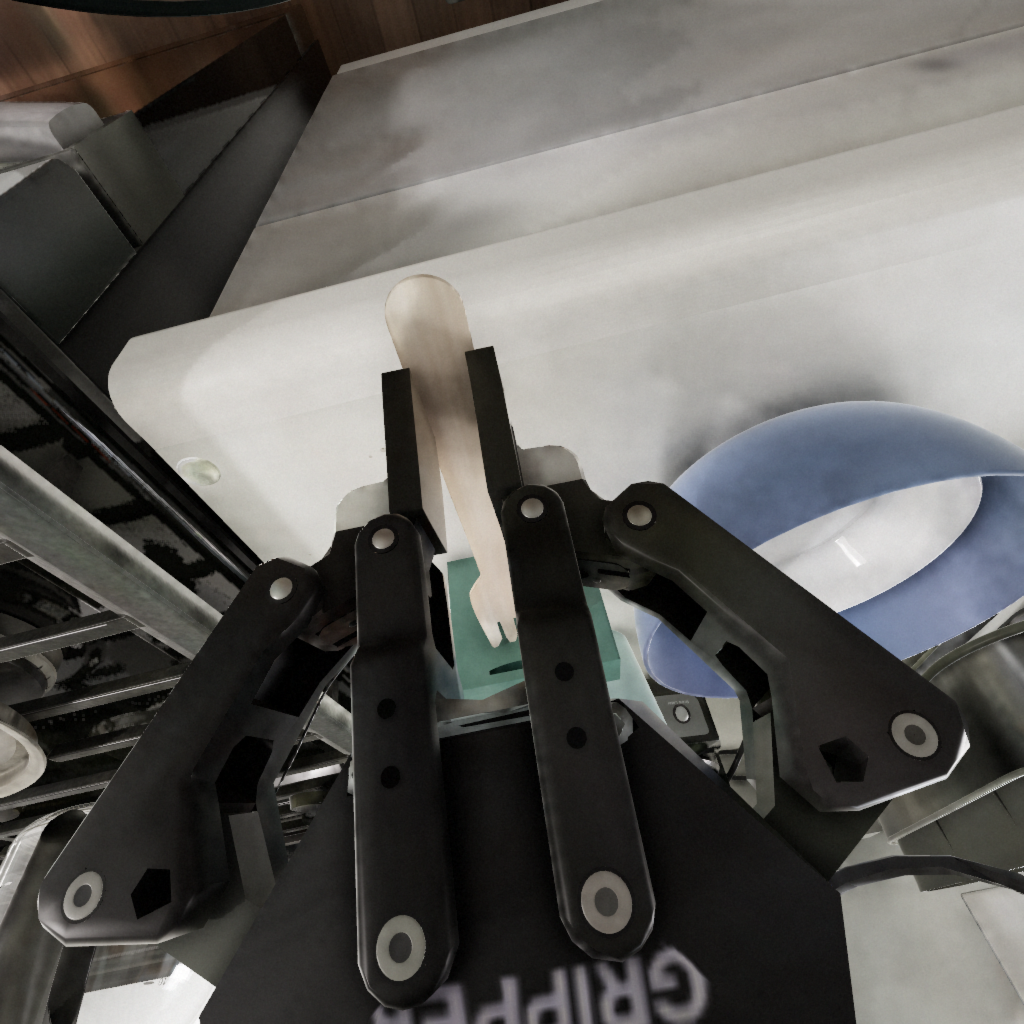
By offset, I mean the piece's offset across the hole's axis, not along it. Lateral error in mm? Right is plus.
3.2 mm
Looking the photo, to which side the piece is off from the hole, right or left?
Right
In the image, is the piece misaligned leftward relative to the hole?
No
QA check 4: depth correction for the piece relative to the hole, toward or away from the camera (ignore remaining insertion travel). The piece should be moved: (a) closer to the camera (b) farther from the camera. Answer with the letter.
a
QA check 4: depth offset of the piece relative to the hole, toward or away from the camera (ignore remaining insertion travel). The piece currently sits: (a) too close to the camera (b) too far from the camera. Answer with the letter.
b
